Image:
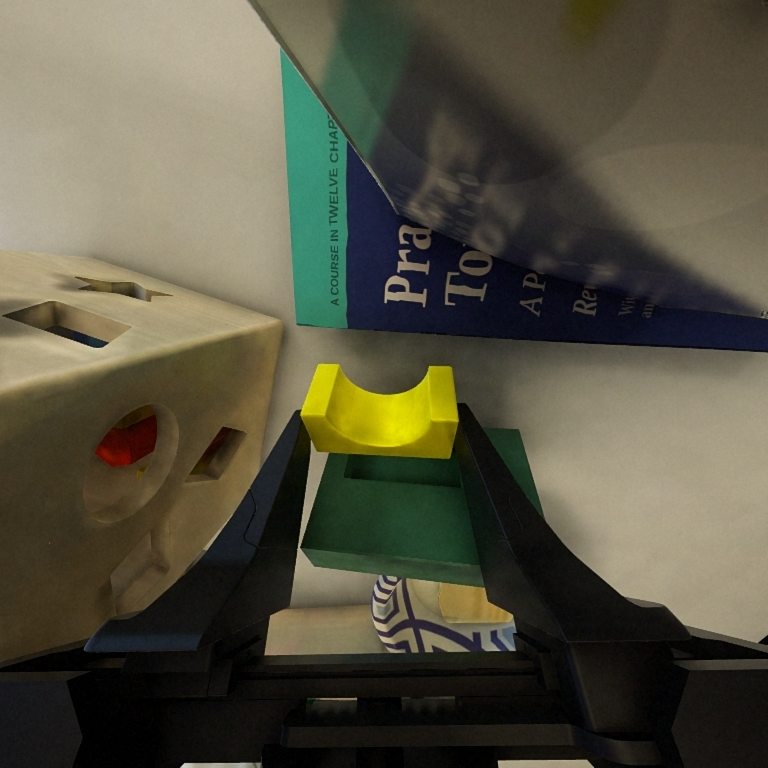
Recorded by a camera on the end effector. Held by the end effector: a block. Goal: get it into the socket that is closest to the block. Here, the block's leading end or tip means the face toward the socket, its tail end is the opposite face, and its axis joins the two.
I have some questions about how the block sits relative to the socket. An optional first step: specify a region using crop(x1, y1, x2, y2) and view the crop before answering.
crop(200, 290, 520, 610)
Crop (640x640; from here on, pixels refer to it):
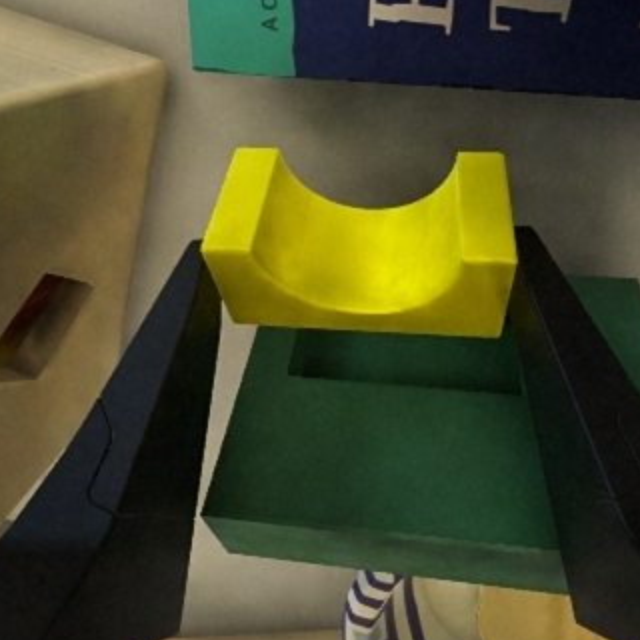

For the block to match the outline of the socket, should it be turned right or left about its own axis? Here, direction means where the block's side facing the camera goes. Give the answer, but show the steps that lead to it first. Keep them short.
Across its leading end, its midline runs from [246, 272] to [495, 282]
Matched to the socket, that would run from [247, 269] to [496, 285]
So it's rolled about 2° right
Answer: left

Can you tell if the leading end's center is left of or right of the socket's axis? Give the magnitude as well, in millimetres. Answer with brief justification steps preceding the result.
Leading end at [368, 277], socket at [410, 331]
Gap along the axis ≈ 24.7 mm
Pushed straight in, it lands at [373, 335]
Its miss has a component of 36.8 px left
Scale that way ≈ 3.72 px/mm
Offset = 36.8 / 3.72 = 9.9 mm
Answer: left, 9.9 mm

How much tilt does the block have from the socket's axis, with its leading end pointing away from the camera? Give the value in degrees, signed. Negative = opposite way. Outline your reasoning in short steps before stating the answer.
If it were straight, the block would be seen about 39° from end-on
It's seen about 35° from end-on
Its tail end leans 39 - 35 = 4° closer to the camera, so its leading end points farther from the camera
Answer: +4

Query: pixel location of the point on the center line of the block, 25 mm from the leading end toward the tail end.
[362, 207]

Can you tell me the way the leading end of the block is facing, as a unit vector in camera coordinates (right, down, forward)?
[0.05, 0.69, 0.72]
